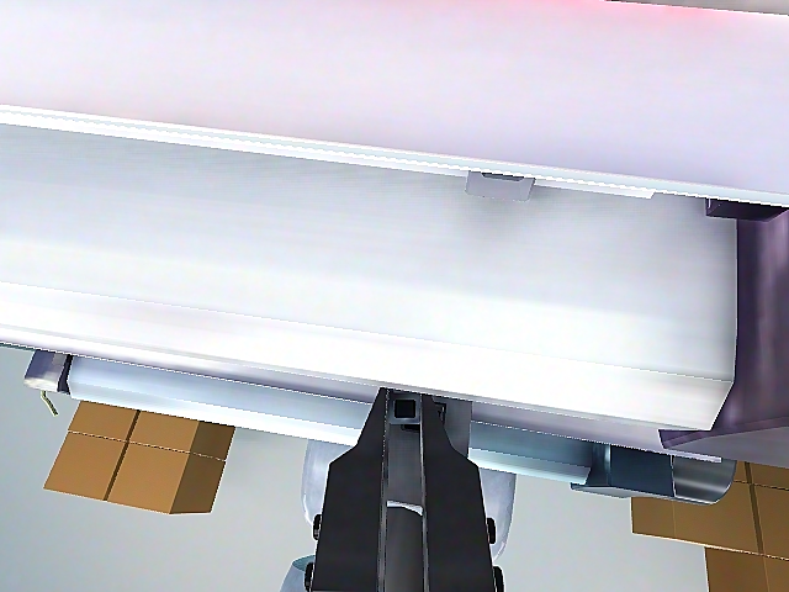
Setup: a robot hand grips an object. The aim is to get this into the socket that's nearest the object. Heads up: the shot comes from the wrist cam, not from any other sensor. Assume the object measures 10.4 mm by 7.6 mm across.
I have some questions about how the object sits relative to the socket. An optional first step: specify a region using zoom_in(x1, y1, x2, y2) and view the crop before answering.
zoom_in(320, 340, 470, 490)
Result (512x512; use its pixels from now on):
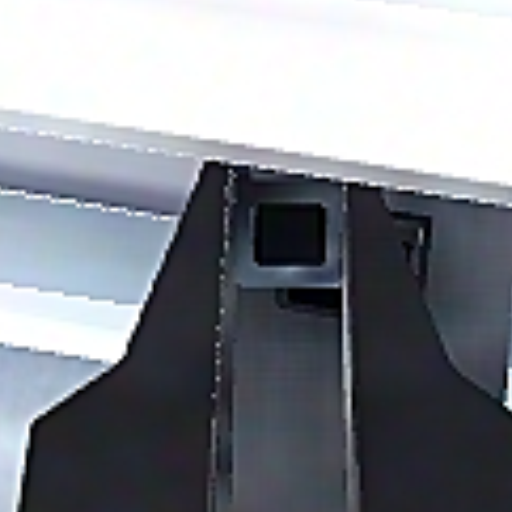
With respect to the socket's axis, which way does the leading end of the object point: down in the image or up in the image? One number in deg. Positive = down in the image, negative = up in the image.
+18
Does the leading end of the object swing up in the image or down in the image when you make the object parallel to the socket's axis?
Up
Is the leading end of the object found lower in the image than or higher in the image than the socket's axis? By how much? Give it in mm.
0.8 mm lower
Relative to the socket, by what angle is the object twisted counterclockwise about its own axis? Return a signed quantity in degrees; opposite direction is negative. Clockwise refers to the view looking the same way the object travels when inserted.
+9
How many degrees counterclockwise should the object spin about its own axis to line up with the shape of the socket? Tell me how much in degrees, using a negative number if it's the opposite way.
-9
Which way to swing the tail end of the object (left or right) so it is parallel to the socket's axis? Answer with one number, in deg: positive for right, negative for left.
+1
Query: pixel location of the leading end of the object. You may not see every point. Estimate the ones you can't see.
(290, 250)
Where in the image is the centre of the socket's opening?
(354, 261)
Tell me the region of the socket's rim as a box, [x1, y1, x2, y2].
[283, 202, 423, 322]
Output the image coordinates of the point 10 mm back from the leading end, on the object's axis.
(289, 195)
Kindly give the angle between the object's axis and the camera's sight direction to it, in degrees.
28
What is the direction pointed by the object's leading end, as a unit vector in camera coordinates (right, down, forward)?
[0.03, 0.68, 0.74]
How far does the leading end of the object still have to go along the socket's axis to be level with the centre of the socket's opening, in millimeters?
Hard to tell when looking along the axis: about 1 to 18 mm. A side view would settle it.
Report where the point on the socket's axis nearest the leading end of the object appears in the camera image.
(359, 241)
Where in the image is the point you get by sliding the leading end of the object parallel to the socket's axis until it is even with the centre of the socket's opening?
(289, 270)
